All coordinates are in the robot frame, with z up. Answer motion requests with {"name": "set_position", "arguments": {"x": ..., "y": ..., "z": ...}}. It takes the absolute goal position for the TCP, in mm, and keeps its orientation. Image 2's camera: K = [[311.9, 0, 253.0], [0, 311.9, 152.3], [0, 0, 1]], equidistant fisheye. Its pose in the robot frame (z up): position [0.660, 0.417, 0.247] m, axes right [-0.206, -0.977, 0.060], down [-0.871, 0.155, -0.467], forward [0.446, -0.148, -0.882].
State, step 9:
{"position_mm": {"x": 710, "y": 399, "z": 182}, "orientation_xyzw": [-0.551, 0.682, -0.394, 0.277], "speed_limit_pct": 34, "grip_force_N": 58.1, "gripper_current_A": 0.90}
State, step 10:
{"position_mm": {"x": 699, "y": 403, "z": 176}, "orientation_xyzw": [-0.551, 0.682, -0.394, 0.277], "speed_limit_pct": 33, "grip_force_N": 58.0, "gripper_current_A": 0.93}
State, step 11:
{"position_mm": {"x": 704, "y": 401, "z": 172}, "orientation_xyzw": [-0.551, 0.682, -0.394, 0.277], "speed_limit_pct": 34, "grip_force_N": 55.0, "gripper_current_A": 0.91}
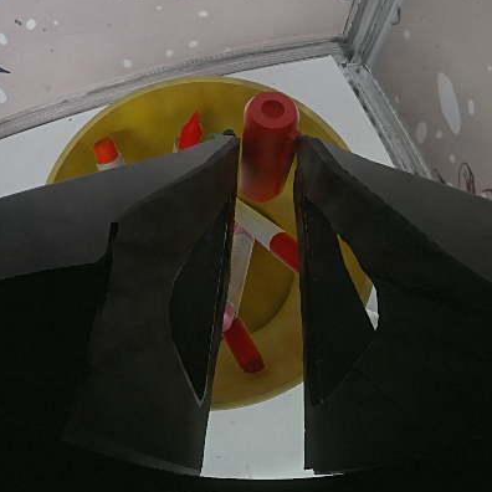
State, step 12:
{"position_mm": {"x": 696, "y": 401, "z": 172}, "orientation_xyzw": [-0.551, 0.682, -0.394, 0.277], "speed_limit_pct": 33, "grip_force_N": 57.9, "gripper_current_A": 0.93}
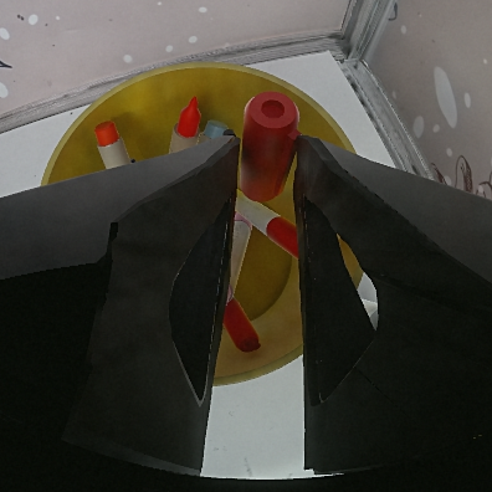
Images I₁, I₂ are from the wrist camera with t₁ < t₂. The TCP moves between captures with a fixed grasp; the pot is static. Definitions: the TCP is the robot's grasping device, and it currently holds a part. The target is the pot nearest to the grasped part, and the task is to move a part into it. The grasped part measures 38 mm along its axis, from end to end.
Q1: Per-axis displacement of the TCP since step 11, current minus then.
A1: {"x": -8, "y": 0, "z": 0}
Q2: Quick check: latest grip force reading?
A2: 57.9 N
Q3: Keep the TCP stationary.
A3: {"name": "set_position", "arguments": {"x": 696, "y": 401, "z": 172}}
